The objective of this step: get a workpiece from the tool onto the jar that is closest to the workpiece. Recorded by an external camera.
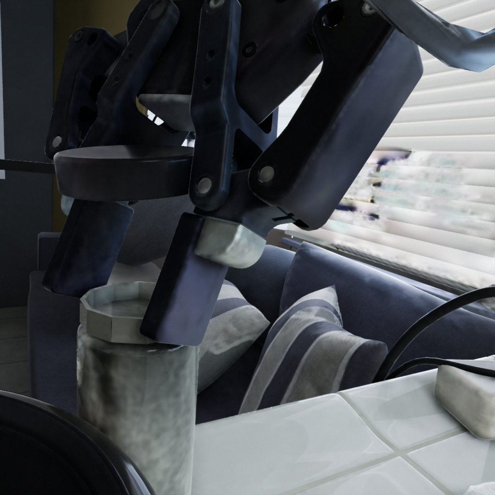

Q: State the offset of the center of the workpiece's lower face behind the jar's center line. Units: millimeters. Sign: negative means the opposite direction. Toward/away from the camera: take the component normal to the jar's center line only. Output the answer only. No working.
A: -0.8
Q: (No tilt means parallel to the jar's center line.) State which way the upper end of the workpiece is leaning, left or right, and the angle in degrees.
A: Left, 7 degrees
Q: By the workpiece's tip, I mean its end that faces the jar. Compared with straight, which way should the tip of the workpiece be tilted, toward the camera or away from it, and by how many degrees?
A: Toward the camera, 6°
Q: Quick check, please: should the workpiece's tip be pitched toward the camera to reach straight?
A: Yes
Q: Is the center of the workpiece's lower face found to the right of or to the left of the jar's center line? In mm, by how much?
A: Left, 3.2 mm
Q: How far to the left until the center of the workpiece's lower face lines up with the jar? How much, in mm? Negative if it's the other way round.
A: -3.2
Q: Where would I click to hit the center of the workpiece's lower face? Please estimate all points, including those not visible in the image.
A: [135, 186]
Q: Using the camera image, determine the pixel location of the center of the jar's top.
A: [141, 297]
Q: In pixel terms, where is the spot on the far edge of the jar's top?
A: [141, 281]
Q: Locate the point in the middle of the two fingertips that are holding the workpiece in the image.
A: [114, 320]
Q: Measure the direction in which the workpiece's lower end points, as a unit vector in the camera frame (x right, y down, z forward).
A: [0.00, 0.95, 0.32]
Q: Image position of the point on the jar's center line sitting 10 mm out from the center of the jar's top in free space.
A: [143, 269]
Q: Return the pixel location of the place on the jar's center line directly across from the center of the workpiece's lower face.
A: [146, 187]
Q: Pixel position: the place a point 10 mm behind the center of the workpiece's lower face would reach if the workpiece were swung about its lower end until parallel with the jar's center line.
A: [136, 154]
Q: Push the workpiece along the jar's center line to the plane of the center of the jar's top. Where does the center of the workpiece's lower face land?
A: [131, 298]
